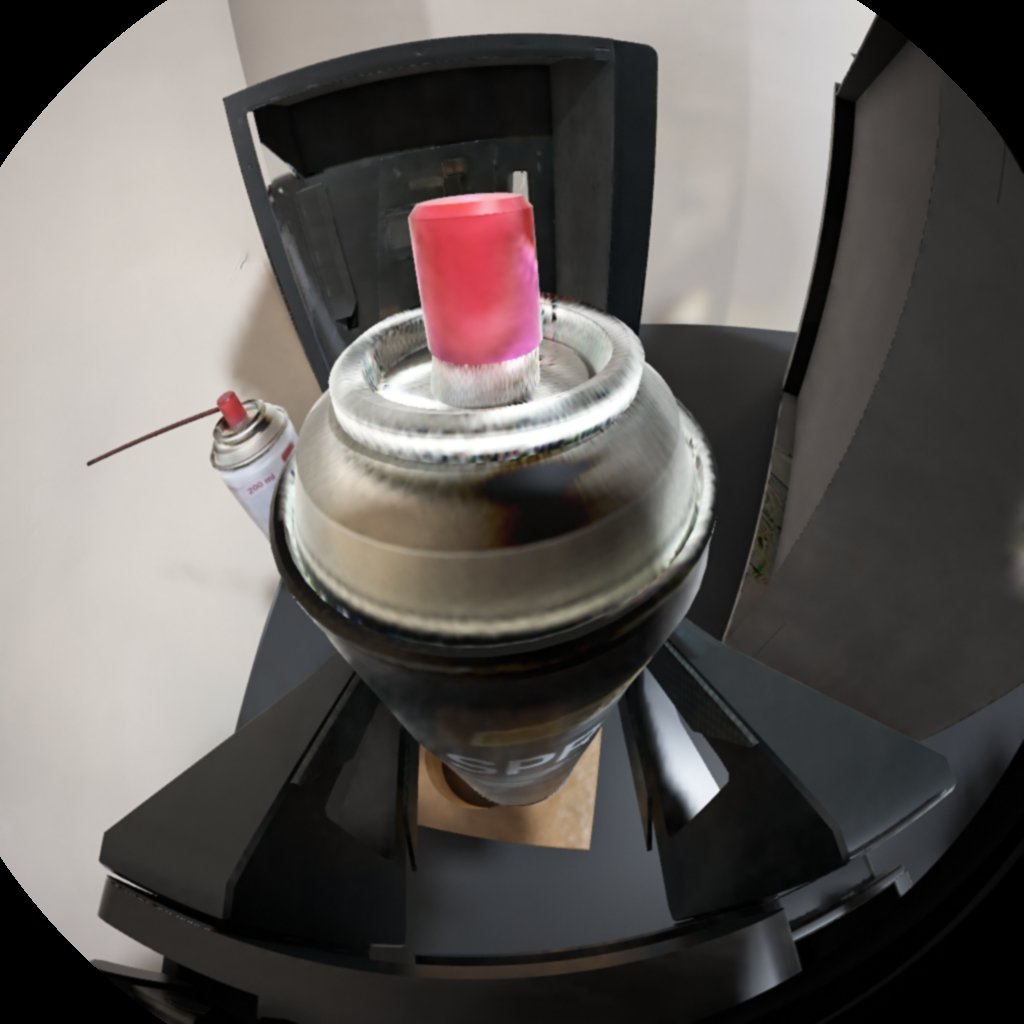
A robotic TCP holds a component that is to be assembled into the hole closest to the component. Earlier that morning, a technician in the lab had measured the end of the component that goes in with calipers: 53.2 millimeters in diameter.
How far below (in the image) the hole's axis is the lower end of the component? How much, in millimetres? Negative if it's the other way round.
-1
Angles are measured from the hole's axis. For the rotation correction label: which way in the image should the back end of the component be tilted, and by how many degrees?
Left, 4.8°
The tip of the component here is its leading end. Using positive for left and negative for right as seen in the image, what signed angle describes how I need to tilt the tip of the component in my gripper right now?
-4.8°
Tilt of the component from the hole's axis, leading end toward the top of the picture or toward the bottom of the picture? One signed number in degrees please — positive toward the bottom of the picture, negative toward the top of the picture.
4.1
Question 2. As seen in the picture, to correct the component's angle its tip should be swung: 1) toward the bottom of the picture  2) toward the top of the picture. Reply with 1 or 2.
2
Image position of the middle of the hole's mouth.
[476, 756]
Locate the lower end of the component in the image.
[516, 748]
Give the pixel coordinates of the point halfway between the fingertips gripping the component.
[508, 611]
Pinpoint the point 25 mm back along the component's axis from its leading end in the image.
[515, 736]
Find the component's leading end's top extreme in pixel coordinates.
[516, 692]
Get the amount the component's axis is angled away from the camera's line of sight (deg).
11.0
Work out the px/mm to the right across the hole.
2.0
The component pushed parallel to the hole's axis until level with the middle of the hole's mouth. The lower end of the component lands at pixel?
[522, 754]
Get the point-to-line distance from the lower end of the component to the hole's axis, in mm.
23
